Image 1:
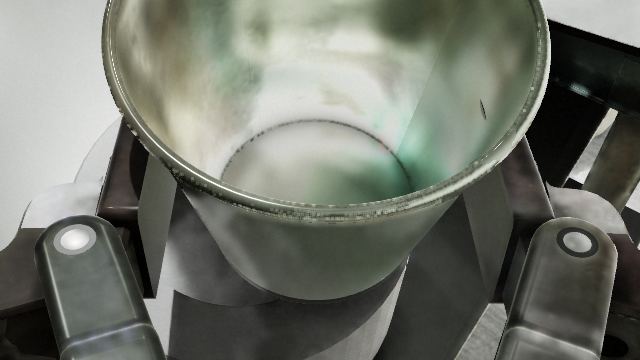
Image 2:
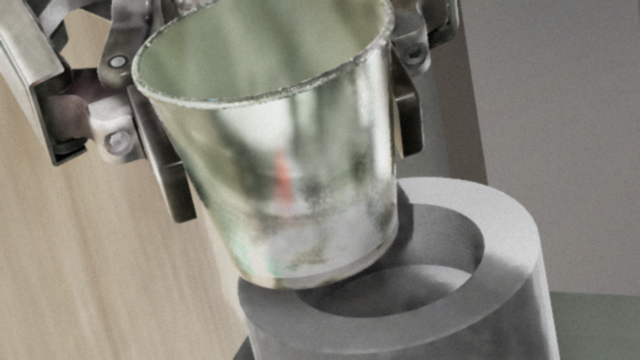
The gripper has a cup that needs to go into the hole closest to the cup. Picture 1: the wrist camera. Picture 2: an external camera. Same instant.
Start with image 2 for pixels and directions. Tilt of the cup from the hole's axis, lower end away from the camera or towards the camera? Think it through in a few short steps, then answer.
If it were straight, the cup would be seen about 58° from end-on
It's seen about 60° from end-on
Its back end leans 60 - 58 = 2° away from the camera, so its lower end points towards the camera
Answer: towards

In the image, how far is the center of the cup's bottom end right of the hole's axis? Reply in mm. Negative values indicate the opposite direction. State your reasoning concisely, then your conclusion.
Lower end at (315, 244), hole at (386, 258)
Gap along the axis ≈ 7.0 mm
Pushed straight in, it lands at (320, 265)
Its miss has a component of 65.8 px left
Scale that way ≈ 3.64 px/mm
Offset = 65.8 / 3.64 = 18.1 mm
Answer: -18.1

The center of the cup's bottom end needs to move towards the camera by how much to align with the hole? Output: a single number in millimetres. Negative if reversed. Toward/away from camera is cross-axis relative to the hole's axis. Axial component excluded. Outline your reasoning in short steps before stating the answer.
Image 2: lower end at (315, 244), hole at (386, 258)
Image 1: lower end at (315, 209), hole at (242, 200)
Let g be the gap along the axis, d the offset away from image 2's camera, and s the offset to the right in image 2
s ≈ -18.1 mm
In image 2 it looks 7.7 mm out along the axis: 0.84 g + 0.54 d + 0.01 s = 7.7
In image 1 it looks -4.0 mm out along the axis: 0.52 g - 0.82 d + 0.24 s = -4.0
Solving: g = 6.9 mm, d = 3.9 mm
Answer: 3.9
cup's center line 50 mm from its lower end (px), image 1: (323, 72)
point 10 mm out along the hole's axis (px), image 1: (240, 178)
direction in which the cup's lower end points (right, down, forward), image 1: [-0.03, 0.50, 0.86]
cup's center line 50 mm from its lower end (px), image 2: (274, 83)
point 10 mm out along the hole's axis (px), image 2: (379, 228)
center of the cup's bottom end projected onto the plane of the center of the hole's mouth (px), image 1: (314, 224)
